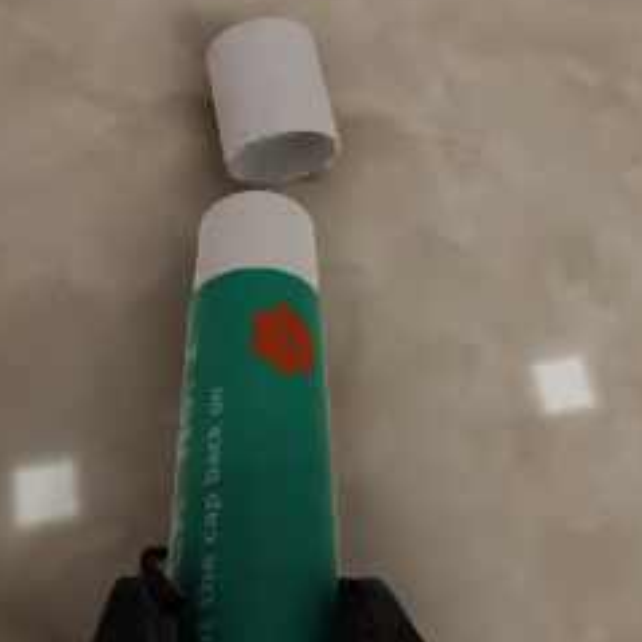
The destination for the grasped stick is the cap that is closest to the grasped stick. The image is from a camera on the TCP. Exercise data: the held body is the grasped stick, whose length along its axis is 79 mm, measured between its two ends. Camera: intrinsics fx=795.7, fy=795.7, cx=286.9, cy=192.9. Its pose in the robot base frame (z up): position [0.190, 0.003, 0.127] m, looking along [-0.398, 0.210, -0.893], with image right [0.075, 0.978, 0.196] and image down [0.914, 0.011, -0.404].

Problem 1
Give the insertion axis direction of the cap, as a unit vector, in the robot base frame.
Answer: [-0.99, -0.13, 0.00]
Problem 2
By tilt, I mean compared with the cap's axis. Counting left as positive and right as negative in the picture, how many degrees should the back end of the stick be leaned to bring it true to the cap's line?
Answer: -8°
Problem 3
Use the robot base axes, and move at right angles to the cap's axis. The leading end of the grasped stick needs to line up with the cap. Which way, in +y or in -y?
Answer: +y
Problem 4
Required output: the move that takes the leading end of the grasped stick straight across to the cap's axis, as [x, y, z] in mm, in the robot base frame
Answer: [-0.9, 7.1, -1.4]
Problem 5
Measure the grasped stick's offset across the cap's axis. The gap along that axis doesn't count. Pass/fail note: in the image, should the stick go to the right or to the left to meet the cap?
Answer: To the right
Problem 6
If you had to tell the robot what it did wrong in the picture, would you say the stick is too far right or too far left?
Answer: I'd say it's too far left.
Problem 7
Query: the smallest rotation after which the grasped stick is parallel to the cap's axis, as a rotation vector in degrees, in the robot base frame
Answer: [-3, 22, 14]
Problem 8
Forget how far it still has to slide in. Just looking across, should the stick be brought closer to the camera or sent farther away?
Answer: farther away
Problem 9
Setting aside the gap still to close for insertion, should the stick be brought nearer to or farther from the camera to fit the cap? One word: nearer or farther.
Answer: farther
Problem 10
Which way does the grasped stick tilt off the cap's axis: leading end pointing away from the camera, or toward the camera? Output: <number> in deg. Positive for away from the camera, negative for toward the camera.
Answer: 25
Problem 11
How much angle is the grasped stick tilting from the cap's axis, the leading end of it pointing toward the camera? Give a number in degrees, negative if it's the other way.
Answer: -25
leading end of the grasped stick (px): (257, 230)
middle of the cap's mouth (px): (283, 157)
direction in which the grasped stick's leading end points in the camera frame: [-0.02, -0.69, 0.72]
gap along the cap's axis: 12.8 mm
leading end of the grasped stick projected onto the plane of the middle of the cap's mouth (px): (242, 157)
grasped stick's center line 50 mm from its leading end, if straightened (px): (324, 573)
